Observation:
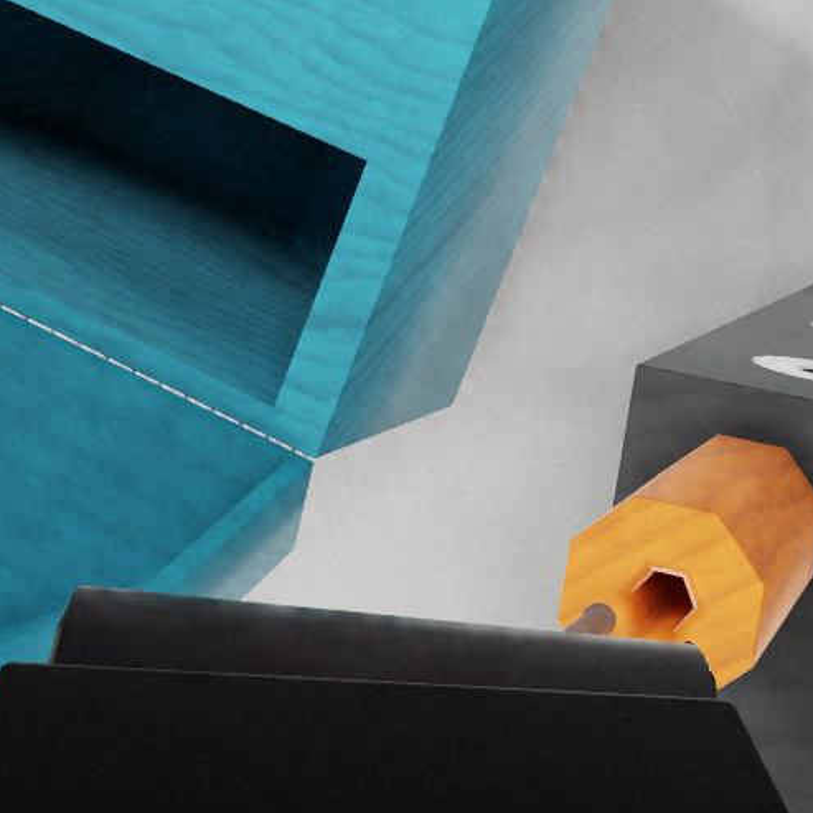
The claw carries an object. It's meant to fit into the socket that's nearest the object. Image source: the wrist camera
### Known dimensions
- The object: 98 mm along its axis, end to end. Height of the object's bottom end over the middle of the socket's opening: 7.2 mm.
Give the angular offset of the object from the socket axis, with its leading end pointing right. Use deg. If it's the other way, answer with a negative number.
+3
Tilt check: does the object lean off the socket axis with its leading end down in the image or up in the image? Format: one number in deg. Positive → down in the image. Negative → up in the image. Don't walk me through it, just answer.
-1
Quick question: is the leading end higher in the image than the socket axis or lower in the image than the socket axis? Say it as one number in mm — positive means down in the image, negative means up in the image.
-0.2
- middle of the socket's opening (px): [659, 603]
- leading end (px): [604, 615]
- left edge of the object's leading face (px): [588, 614]
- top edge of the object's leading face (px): [604, 599]
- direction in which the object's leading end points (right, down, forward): [0.31, -0.08, 0.95]
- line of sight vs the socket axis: 19°
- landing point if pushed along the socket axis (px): [621, 599]
